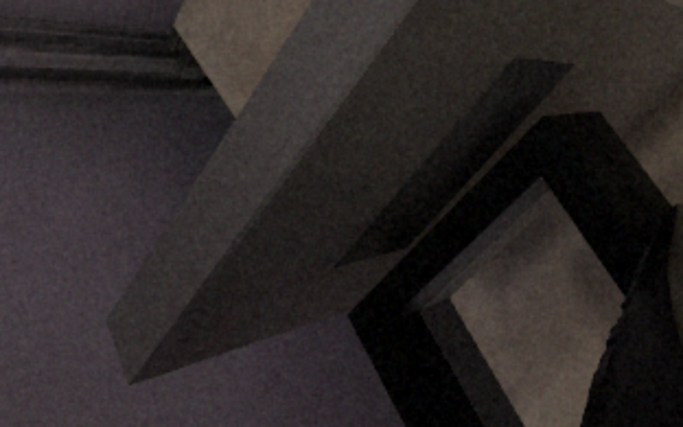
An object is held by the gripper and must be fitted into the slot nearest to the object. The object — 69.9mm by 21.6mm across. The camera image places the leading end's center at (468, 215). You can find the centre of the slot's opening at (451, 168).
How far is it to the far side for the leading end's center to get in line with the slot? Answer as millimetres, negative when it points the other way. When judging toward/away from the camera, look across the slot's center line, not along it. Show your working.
Leading end at (468, 215), slot at (451, 168)
Gap along the axis ≈ 12.3 mm
Pushed straight in, it lands at (440, 170)
Its miss has a component of 4.5 px to the near side
Scale that way ≈ 1.69 px/mm
Offset = 4.5 / 1.69 = 2.7 mm
Answer: 2.7

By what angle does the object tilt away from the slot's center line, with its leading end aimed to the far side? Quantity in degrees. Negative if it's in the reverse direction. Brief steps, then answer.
If it were straight, the object would be seen about 72° from end-on
It's seen about 75° from end-on
Its back end leans 75 - 72 = 3° to the far side, so its leading end points to the near side
Answer: -3

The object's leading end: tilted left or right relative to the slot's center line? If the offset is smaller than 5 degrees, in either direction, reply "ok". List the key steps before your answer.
Leading end at (468, 215)
30 mm back along its center line: (545, 338)
If it were straight, that would be at (545, 337)
The difference has a component of 0.2 px right
At about 5.21 px/mm, that's 0.2 / 5.21 = 0.0 mm
Its back end leans asin(0.0 / 30) = 0° that way
Answer: ok

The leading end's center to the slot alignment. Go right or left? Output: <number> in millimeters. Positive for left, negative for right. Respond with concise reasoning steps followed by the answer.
Leading end at (468, 215), slot at (451, 168)
Gap along the axis ≈ 12.3 mm
Pushed straight in, it lands at (440, 170)
Its miss has a component of 9.7 px left
Scale that way ≈ 4.59 px/mm
Offset = 9.7 / 4.59 = 2.1 mm
Answer: -2.1

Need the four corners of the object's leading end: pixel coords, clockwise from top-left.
(543, 113), (600, 108), (416, 286), (345, 314)

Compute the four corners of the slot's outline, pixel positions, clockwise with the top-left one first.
(513, 57), (576, 63), (406, 248), (332, 268)

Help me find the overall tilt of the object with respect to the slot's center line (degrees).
3 degrees
